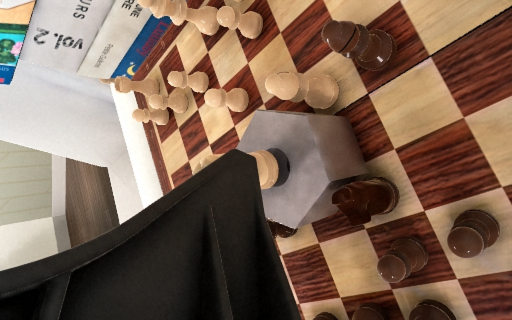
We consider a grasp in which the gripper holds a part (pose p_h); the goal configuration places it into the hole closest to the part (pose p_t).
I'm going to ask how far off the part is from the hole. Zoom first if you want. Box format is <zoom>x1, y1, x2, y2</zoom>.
<zoom>220, 120, 320, 220</zoom>
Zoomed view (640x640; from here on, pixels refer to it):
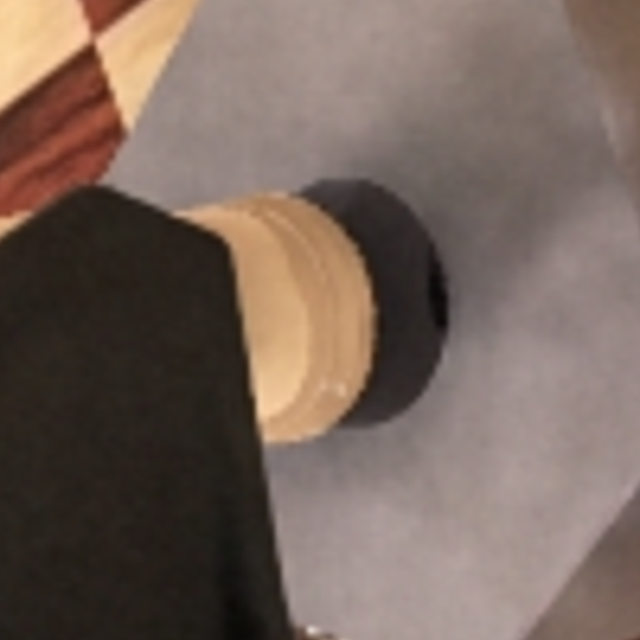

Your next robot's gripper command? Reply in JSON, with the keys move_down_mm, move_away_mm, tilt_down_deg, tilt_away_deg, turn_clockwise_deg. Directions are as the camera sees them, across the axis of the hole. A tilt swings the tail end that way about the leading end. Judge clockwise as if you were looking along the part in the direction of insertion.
{"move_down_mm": -0.4, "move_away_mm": -1.8, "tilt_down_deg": 0, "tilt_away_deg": -1, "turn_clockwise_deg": 0}
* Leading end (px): (285, 316)
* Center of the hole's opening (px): (346, 302)
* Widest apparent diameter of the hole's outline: 252 px
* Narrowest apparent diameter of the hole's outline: 193 px
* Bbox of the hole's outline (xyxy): [253, 177, 448, 427]
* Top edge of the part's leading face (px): (269, 194)
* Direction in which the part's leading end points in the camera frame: [0.69, -0.06, 0.72]
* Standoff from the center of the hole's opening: 4.9 mm
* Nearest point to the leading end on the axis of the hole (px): (302, 308)
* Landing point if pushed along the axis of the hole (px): (329, 310)
